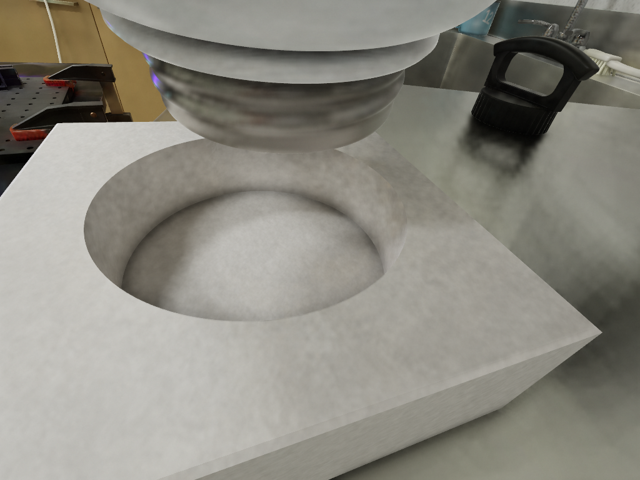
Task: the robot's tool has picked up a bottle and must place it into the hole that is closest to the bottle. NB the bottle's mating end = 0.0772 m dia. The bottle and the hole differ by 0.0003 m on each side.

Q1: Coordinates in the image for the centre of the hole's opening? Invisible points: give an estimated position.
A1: (260, 194)
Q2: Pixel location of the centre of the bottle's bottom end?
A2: (282, 88)
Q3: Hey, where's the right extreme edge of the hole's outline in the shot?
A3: (399, 197)
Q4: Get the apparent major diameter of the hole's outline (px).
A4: 323 px
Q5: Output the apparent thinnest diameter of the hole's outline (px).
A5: 185 px
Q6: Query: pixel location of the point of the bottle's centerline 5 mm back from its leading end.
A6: (281, 67)
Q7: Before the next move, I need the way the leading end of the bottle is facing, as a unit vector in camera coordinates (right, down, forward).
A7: [-0.09, 0.62, 0.78]
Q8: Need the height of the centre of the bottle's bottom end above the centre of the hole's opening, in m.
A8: 0.022 m
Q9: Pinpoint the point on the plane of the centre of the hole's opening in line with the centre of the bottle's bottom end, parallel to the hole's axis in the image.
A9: (280, 166)
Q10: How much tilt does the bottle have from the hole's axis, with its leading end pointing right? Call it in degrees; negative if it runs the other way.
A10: 2
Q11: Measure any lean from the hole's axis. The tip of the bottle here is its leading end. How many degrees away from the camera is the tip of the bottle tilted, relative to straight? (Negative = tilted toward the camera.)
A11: 10°
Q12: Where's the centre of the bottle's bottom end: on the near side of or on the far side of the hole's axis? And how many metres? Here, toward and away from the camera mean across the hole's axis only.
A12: Far side, 0.016 m
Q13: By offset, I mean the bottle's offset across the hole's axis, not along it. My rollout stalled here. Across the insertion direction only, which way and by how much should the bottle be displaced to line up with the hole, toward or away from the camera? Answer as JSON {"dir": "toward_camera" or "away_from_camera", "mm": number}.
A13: {"dir": "toward_camera", "mm": 16}
